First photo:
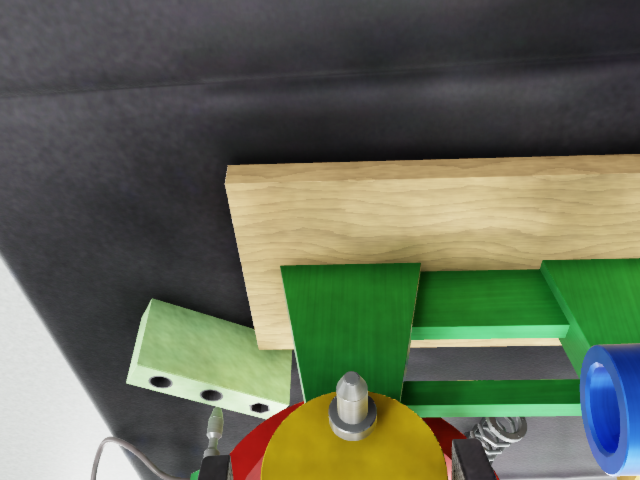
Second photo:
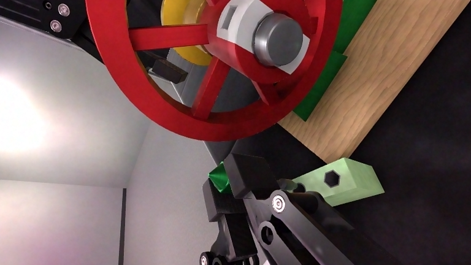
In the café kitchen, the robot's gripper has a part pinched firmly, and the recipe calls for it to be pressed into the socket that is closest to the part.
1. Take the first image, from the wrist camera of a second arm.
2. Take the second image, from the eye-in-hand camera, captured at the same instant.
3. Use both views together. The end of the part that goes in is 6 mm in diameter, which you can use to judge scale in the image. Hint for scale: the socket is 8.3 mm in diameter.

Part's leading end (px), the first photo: (217, 408)
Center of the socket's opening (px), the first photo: (211, 395)
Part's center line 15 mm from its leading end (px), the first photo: (213, 443)
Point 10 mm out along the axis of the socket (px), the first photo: (208, 417)
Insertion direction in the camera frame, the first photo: [0.02, -0.73, 0.68]
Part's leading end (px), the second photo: (295, 185)
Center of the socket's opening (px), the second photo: (299, 191)
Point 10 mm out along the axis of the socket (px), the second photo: (287, 189)
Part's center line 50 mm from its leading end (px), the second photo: (222, 176)
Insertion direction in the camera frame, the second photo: [0.81, 0.23, 0.54]
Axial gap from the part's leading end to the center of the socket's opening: 6 mm
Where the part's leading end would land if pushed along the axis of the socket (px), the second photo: (302, 186)
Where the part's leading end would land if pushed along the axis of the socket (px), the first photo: (219, 395)

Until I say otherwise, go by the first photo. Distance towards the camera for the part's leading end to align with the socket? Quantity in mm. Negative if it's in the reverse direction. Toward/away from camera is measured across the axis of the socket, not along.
-1

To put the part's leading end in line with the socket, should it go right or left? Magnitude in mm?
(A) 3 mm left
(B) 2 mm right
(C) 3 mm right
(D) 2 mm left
A

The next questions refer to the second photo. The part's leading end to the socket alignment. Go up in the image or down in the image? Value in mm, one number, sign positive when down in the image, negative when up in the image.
3
